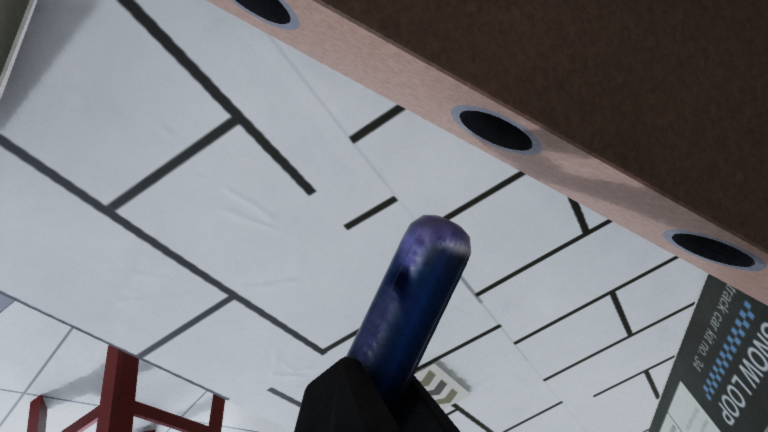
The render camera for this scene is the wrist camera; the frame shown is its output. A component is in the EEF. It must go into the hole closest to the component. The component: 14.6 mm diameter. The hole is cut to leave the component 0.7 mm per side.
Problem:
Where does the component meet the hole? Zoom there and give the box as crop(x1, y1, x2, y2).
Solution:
crop(300, 0, 710, 410)
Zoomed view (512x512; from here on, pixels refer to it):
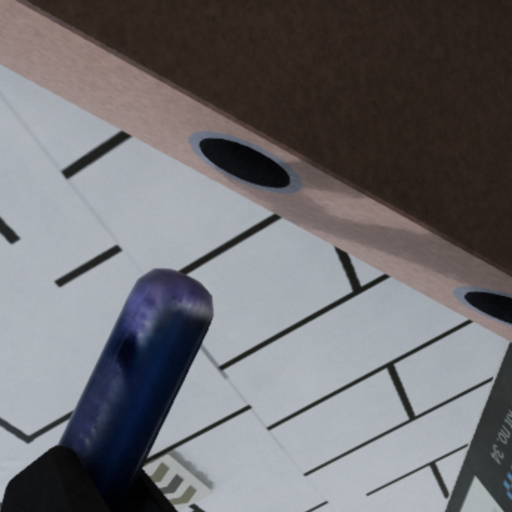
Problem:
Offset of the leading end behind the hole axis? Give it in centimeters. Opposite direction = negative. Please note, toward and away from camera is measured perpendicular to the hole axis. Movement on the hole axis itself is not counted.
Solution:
0.58
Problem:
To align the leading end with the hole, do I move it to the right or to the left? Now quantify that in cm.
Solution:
0.05 cm right
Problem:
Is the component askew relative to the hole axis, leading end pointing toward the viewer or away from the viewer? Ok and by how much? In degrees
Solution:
4.3° toward
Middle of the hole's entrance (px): (243, 163)
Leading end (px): (185, 275)
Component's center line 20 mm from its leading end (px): (134, 382)
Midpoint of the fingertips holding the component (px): (75, 472)
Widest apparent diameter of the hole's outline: 99 px
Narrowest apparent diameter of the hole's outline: 32 px
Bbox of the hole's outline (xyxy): [199, 138, 289, 188]
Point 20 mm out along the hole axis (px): (190, 272)
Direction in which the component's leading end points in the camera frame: [0.43, -0.90, 0.02]
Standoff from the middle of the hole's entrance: 2.00 cm
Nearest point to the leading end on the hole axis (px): (190, 272)
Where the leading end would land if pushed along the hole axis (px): (236, 172)
